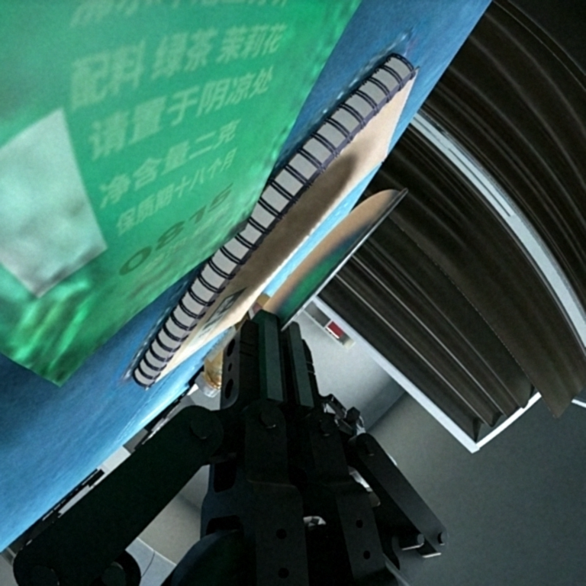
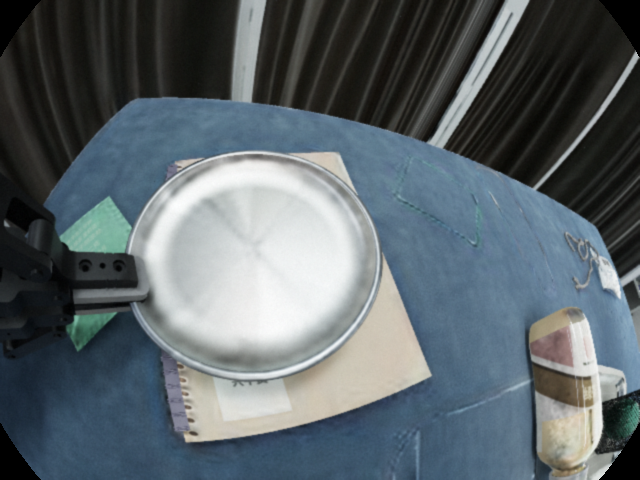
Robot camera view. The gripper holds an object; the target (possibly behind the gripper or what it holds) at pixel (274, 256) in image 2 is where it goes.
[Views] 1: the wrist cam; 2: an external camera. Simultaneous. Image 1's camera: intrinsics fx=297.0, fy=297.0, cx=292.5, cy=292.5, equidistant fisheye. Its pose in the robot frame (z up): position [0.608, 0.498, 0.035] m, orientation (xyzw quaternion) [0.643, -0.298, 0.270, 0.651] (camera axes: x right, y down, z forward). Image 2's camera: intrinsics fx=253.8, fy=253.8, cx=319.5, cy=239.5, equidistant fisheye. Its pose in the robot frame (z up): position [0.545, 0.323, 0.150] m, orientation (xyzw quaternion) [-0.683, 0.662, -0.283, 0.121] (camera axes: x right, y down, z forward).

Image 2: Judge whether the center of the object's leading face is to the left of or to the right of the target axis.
Left

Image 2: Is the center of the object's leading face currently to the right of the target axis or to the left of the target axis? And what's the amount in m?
0.013 m left

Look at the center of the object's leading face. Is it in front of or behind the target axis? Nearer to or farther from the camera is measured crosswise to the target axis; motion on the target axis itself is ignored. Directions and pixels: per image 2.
In front

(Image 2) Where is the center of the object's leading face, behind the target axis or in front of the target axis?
In front

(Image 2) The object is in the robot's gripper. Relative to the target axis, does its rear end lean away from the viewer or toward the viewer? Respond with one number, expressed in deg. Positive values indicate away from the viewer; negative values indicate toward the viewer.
0.5

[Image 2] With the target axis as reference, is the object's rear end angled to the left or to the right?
Left

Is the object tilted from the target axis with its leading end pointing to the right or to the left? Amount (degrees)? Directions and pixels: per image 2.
3.3° right
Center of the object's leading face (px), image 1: (305, 270)
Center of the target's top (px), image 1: (289, 241)
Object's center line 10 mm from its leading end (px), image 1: (318, 282)
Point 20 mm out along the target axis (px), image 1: (314, 263)
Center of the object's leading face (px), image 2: (253, 248)
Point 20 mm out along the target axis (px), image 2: (277, 238)
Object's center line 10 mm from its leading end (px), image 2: (252, 238)
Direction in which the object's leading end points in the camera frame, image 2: [-0.17, 0.55, 0.82]
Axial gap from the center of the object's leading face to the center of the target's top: 0.019 m
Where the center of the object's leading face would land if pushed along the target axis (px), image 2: (253, 264)
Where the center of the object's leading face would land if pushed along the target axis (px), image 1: (280, 247)

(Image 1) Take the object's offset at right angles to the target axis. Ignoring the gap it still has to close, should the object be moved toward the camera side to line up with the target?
No

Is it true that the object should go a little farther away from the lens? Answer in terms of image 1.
Yes
